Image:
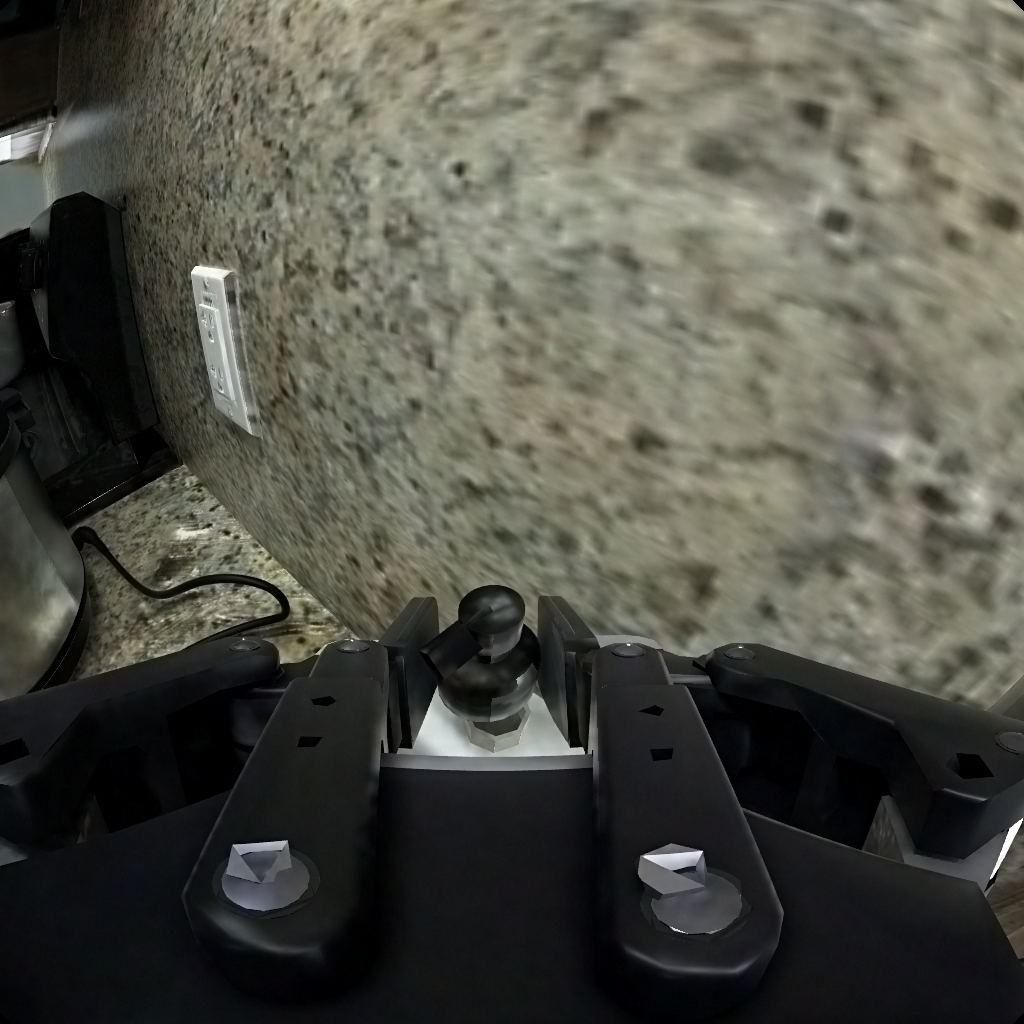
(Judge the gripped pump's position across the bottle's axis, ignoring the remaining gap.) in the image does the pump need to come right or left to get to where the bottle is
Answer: right
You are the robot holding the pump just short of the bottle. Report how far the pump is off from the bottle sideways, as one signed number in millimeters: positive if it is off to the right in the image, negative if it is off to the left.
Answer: -4 mm
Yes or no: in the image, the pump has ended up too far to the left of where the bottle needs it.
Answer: Yes
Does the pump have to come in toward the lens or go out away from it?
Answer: out
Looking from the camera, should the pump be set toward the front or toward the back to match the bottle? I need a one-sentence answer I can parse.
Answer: It should be set toward the back.
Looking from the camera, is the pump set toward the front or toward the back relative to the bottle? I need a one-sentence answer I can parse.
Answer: It is set toward the front.
